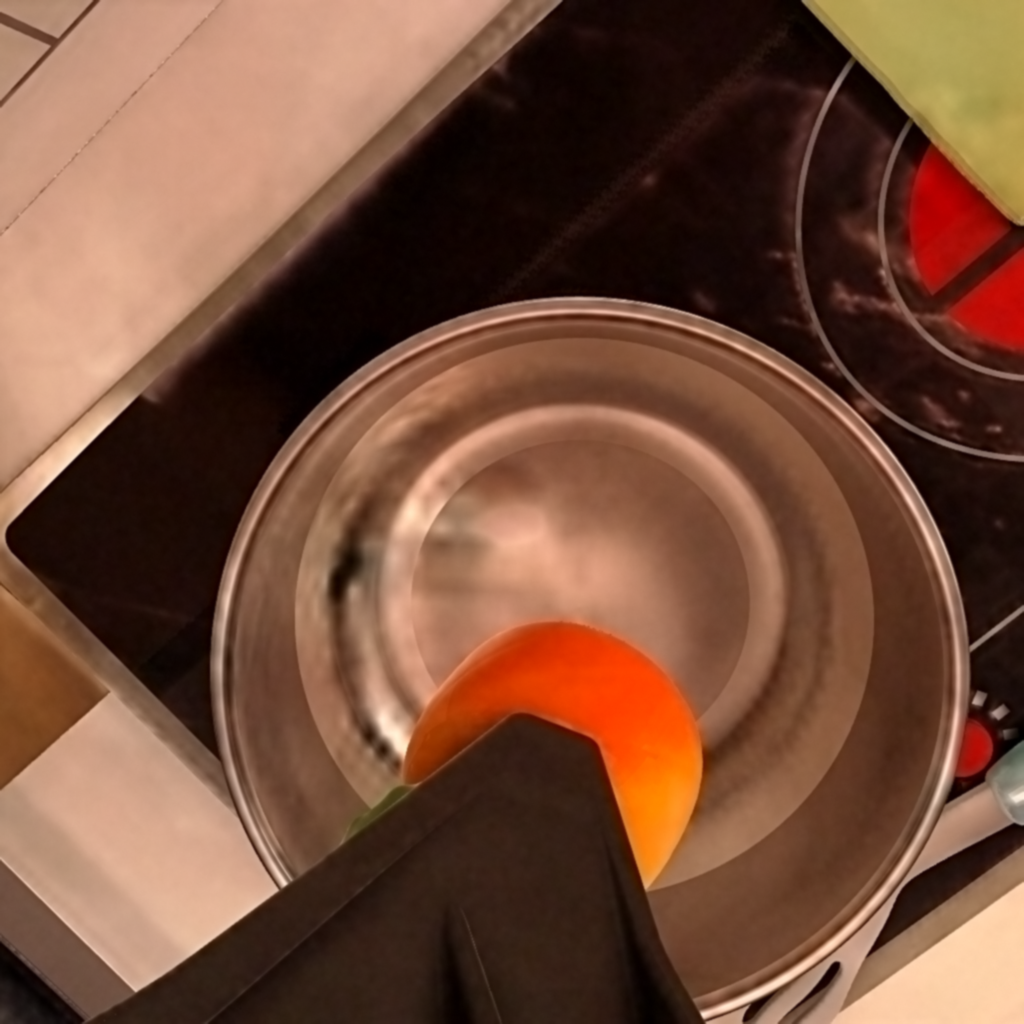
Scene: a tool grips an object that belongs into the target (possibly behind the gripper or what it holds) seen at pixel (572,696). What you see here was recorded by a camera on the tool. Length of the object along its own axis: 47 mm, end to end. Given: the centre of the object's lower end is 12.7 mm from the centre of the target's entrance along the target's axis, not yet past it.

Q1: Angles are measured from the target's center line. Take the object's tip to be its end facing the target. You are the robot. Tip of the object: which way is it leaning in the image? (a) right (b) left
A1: a
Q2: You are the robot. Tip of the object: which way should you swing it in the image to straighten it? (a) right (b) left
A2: b
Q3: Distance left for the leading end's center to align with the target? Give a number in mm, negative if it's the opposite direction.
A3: +0.7
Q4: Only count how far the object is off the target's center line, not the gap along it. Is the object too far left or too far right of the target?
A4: right
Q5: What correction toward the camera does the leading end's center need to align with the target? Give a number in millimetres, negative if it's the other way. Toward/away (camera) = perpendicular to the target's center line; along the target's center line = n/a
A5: +0.8
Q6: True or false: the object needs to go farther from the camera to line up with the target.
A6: False
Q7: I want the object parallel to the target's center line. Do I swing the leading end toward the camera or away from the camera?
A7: away
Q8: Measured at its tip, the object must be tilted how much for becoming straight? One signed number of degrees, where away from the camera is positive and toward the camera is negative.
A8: +8°
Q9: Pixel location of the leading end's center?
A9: [577, 734]
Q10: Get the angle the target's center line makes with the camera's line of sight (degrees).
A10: 21°
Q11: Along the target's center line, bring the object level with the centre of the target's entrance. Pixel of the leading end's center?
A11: [577, 701]
